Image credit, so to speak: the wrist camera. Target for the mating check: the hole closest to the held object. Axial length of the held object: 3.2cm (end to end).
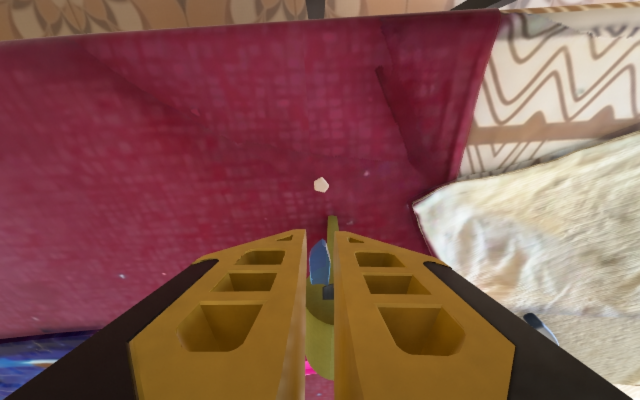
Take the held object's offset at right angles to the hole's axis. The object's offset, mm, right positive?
-8 mm
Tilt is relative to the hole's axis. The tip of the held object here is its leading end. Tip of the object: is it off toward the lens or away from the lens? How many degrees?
Away from the lens, 18°
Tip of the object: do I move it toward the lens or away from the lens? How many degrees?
Toward the lens, 18°
